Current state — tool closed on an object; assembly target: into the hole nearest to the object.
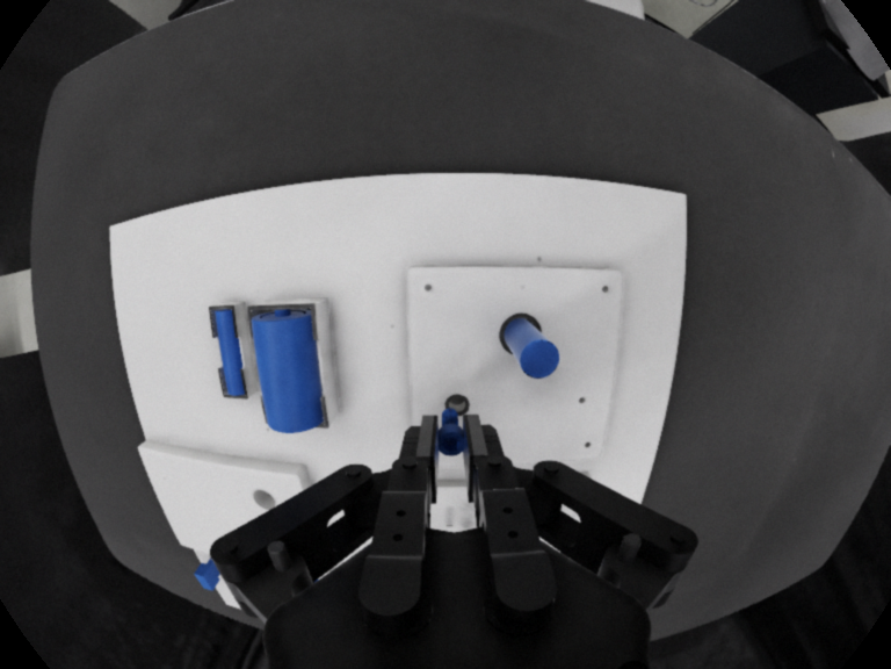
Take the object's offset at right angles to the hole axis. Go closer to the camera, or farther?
Closer.

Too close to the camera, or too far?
Too far.

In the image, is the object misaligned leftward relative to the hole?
Yes
